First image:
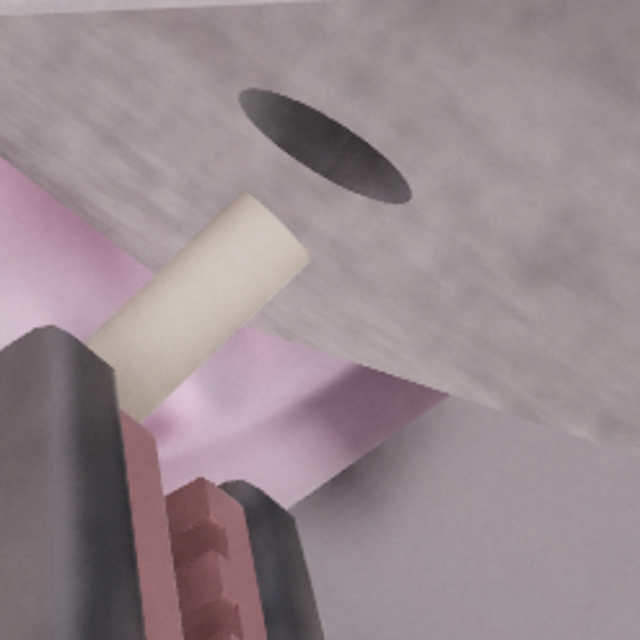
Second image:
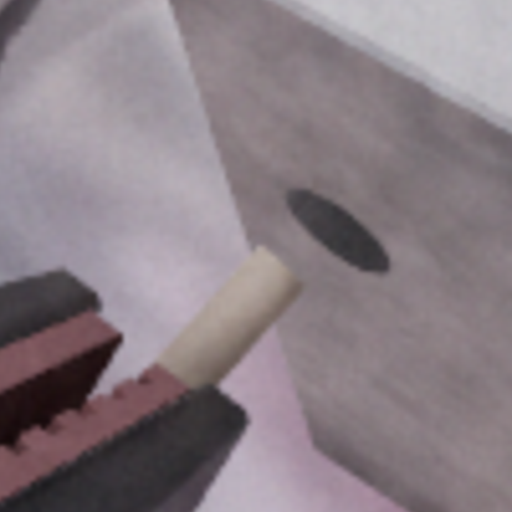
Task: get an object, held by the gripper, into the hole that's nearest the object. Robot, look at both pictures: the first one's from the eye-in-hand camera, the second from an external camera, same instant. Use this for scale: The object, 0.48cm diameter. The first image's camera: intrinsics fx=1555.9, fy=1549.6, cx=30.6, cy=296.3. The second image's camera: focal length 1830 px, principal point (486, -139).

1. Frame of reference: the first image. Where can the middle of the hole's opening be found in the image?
(323, 147)
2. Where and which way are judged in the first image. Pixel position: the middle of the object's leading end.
(275, 226)
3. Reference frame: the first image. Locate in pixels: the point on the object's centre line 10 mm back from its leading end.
(128, 367)
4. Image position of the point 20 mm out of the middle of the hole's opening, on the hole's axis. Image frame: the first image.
(107, 476)
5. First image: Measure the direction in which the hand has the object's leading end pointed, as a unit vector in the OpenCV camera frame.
[0.72, -0.69, -0.02]
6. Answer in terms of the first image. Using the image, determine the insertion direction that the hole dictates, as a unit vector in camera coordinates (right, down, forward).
[0.55, -0.83, 0.09]
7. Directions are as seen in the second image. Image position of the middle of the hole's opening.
(336, 231)
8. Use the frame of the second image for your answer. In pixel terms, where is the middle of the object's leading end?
(282, 266)
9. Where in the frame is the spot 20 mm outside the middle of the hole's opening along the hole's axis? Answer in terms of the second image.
(173, 444)
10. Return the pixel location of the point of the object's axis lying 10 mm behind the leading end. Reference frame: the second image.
(189, 369)
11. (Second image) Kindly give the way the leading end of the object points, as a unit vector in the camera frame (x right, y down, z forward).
[0.65, -0.70, 0.28]
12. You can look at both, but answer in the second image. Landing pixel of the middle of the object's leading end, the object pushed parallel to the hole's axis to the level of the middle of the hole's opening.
(324, 212)
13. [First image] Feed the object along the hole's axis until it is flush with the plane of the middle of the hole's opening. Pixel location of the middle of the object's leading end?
(332, 138)
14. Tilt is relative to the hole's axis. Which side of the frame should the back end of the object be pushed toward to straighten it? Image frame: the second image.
Right
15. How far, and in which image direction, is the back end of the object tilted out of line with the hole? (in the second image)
4° to the left
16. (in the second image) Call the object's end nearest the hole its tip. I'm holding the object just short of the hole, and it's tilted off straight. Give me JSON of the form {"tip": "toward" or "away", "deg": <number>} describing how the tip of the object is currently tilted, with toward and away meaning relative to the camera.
{"tip": "toward", "deg": 13}
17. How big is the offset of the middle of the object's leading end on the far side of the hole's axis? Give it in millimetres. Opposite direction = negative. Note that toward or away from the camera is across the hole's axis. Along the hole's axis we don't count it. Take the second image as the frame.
-1.5
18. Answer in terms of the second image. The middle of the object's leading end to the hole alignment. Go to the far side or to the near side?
Far side
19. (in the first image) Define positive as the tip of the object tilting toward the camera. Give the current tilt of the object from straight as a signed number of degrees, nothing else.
5
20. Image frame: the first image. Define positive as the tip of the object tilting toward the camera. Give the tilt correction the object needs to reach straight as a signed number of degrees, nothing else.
-5
